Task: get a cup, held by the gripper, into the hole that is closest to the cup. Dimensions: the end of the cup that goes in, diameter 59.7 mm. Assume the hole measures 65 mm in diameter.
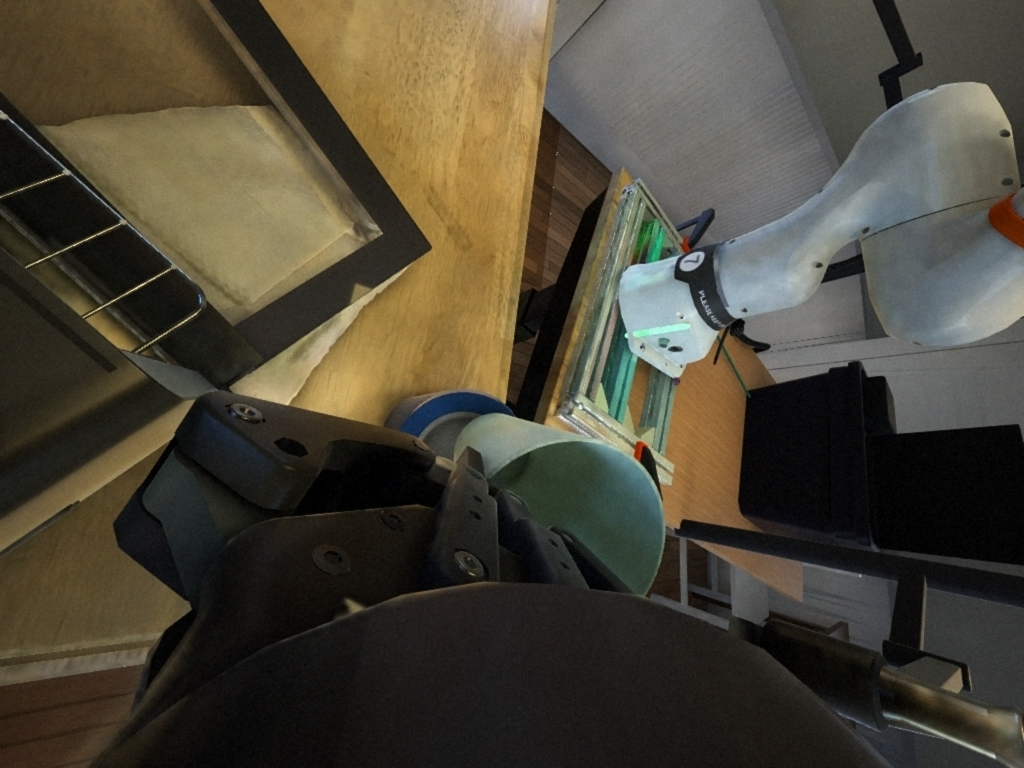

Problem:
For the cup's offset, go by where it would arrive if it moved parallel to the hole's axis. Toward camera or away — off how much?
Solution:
5.7 mm toward the camera.
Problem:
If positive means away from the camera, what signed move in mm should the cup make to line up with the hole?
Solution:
+5.7 mm
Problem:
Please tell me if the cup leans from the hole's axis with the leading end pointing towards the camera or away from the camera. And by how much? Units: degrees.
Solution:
Towards, 3°
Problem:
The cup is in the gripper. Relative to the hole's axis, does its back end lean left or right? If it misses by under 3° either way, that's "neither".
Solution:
Right
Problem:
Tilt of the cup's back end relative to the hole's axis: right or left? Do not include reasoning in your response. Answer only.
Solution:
Right
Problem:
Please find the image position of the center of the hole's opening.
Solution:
(463,460)
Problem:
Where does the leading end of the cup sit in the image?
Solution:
(493,451)
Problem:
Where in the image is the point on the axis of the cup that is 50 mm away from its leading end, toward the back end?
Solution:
(511,476)
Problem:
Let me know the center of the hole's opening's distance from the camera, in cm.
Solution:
27.8 cm
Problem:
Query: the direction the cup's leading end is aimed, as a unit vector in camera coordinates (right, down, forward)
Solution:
[-0.26, -0.12, 0.96]
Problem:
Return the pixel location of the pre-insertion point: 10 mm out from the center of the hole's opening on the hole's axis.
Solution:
(462,464)
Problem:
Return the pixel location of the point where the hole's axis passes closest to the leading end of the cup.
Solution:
(462,463)
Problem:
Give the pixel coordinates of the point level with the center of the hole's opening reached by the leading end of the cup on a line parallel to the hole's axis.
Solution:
(492,448)
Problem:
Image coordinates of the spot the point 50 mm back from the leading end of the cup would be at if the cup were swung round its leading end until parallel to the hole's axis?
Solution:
(499,474)
